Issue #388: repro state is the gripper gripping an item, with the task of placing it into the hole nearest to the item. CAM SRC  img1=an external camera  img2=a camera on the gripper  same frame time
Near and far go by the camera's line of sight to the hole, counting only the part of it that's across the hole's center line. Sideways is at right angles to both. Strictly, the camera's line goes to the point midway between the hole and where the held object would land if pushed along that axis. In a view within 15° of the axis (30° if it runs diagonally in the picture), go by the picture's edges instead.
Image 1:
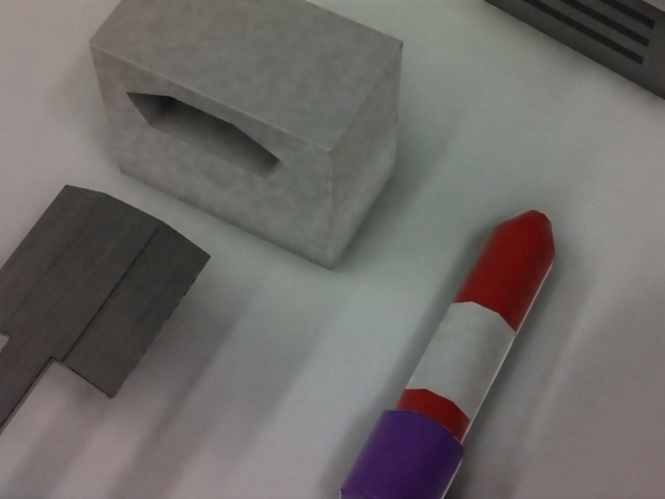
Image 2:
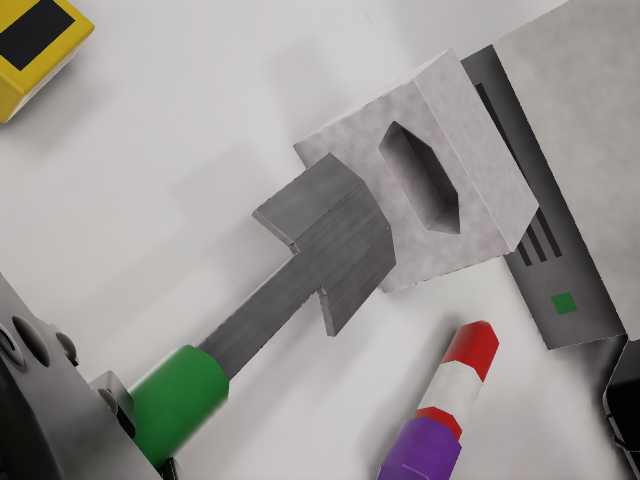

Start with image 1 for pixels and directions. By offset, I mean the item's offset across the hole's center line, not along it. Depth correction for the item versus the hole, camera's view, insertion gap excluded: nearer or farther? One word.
nearer
